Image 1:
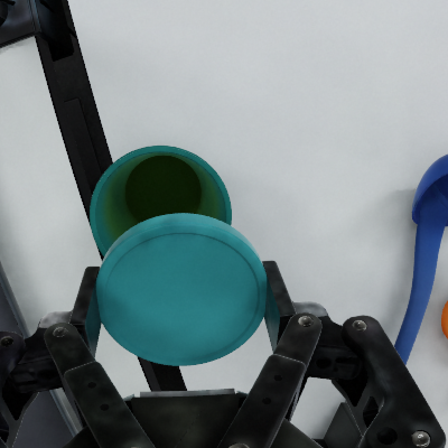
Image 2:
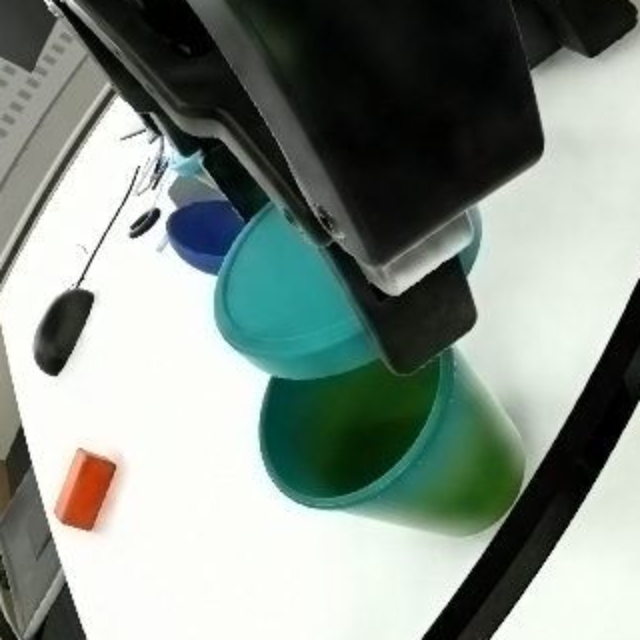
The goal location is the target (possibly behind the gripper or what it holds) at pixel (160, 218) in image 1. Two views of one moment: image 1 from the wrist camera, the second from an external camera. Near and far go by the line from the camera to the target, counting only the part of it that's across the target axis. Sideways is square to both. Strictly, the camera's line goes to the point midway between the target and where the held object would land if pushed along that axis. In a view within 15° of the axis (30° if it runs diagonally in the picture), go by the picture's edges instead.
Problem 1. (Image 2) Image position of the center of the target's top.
x=341, y=390
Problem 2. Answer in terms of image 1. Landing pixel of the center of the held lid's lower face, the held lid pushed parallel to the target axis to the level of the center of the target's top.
x=180, y=274
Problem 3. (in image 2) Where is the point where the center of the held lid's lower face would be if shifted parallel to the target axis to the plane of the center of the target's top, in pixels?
x=391, y=300
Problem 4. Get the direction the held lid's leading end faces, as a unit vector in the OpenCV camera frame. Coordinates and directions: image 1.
[0.01, -0.25, 0.97]
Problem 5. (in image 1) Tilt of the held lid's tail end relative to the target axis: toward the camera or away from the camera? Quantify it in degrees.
10 degrees away
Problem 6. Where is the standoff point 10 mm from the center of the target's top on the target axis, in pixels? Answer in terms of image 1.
x=159, y=222
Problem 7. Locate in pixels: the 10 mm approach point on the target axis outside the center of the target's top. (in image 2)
x=318, y=375
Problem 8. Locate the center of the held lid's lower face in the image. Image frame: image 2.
x=346, y=260
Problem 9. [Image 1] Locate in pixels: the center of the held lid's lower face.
x=181, y=290
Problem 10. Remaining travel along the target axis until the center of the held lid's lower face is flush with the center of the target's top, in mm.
20.5 mm
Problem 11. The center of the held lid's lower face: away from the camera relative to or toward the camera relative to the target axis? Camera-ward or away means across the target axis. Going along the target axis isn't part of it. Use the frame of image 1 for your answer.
away
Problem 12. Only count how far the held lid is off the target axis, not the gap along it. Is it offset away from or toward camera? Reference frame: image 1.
Away
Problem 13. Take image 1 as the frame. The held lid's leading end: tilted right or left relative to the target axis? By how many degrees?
1 degree right
